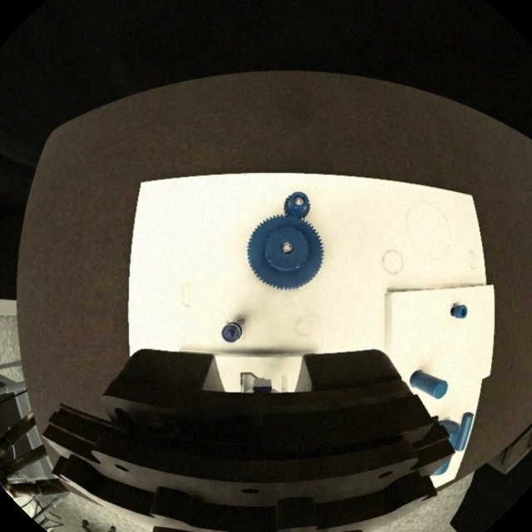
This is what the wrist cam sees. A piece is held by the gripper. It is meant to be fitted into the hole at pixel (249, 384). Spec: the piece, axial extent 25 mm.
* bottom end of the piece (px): [262, 388]
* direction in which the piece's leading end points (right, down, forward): [-0.01, 0.17, 0.99]
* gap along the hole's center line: 18 mm
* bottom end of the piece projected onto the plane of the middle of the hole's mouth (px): [263, 380]

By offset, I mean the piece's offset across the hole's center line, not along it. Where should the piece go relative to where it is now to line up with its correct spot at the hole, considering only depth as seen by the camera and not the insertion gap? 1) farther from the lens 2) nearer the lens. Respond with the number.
1

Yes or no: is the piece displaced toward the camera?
Yes
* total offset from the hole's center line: 12 mm
